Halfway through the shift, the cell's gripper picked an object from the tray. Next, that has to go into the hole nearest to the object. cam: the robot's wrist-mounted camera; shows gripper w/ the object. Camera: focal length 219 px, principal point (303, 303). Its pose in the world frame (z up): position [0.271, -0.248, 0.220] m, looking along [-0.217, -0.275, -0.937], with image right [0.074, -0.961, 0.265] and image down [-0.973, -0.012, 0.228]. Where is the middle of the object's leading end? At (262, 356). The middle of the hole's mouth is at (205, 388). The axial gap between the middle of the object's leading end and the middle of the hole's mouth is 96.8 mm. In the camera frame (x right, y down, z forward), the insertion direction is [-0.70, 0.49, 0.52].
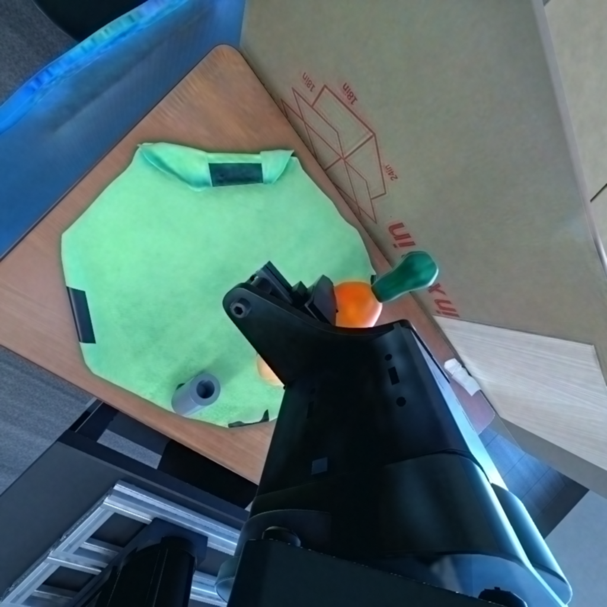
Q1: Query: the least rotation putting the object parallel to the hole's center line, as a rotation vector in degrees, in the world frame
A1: [-1, 0, 0]
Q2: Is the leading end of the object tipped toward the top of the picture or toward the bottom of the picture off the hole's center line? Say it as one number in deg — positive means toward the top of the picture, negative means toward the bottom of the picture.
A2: 0
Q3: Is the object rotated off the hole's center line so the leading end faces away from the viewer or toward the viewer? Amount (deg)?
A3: toward, 1°
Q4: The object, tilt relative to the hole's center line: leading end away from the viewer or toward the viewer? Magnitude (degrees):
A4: toward, 1°
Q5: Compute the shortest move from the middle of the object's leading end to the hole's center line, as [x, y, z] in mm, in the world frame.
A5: [1.3, -3.5, -4.8]
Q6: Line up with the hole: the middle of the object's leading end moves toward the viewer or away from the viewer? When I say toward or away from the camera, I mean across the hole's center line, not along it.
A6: away
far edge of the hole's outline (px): (213, 384)
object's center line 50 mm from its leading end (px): (312, 326)
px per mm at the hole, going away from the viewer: 1.0
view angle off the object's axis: 43°
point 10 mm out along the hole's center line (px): (210, 385)
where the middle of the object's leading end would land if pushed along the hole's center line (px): (201, 393)
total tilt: 1°
